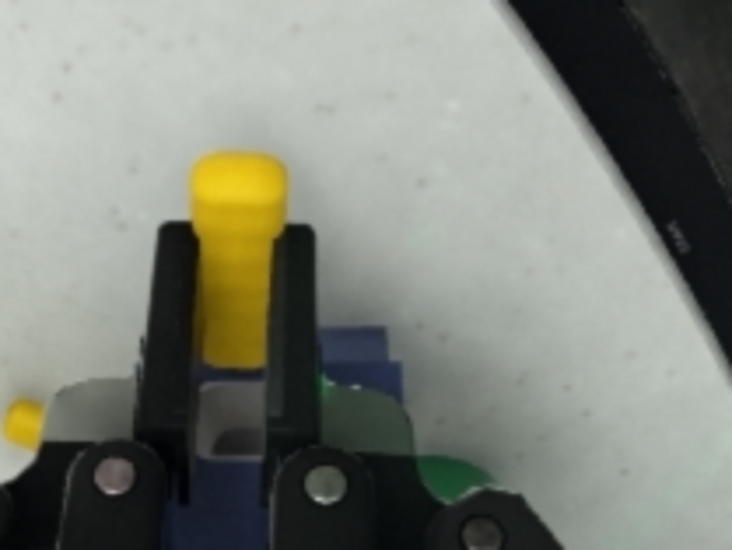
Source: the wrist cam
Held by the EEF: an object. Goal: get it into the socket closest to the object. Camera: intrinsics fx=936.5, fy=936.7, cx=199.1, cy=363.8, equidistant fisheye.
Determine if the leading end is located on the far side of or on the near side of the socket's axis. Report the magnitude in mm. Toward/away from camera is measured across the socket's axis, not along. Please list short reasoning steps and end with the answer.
Leading end at (236, 353), socket at (237, 420)
Gap along the axis ≈ 3.7 mm
Pushed straight in, it lands at (238, 360)
Its miss has a component of 56.3 px to the far side
Scale that way ≈ 5.36 px/mm
Offset = 56.3 / 5.36 = 10.5 mm
=> Far side, 10.5 mm

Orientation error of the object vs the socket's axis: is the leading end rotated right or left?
Left

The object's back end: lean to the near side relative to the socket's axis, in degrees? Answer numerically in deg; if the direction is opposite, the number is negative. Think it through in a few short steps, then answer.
Leading end at (236, 353)
30 mm back along its center line: (238, 239)
If it were straight, that would be at (213, 279)
The difference has a component of 32.5 px to the far side
At about 6.06 px/mm, that's 32.5 / 6.06 = 5.4 mm
Its back end leans asin(5.4 / 30) = 10° that way, so its leading end points to the near side
=> -10
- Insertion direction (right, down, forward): [0.15, 0.34, 0.93]
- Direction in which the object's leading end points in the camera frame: [0.02, 0.55, 0.84]
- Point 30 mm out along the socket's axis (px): (214, 360)
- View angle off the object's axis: 34 deg
